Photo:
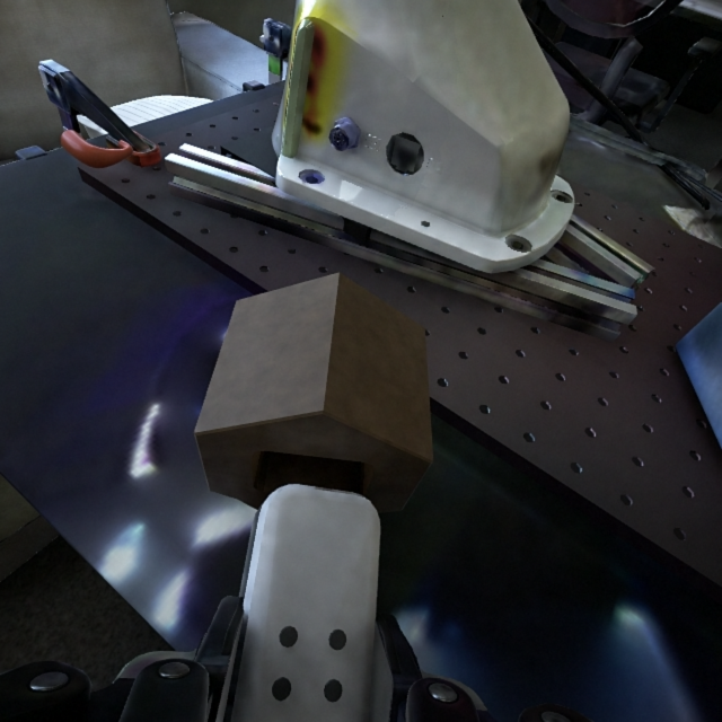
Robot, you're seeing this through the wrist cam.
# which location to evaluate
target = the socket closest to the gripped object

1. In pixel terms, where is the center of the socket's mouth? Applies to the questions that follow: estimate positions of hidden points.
[311, 478]
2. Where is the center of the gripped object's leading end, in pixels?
[318, 494]
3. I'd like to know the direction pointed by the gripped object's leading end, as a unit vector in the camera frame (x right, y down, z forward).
[0.08, -0.88, 0.47]
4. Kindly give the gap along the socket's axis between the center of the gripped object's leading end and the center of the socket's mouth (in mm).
7.6 mm
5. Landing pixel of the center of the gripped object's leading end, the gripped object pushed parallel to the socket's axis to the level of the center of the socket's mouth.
[320, 470]
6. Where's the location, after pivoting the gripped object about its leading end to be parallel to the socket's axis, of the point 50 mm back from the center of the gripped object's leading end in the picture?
[295, 702]
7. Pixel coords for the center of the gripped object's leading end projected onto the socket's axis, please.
[308, 501]
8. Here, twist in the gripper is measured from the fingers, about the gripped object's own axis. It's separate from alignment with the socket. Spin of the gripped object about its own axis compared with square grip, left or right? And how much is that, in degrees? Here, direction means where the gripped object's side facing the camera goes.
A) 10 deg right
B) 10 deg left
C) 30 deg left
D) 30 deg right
A
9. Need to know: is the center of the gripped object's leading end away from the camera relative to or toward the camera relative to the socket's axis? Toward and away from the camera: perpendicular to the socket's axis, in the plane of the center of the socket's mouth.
Toward
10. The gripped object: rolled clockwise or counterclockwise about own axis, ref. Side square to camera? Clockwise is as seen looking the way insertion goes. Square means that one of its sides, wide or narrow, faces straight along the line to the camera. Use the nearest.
Clockwise
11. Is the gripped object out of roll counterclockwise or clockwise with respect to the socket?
Clockwise
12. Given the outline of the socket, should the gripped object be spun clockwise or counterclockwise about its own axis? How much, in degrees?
Counterclockwise, 10 deg
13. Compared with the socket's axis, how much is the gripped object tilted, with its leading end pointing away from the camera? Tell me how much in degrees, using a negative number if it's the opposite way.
-11
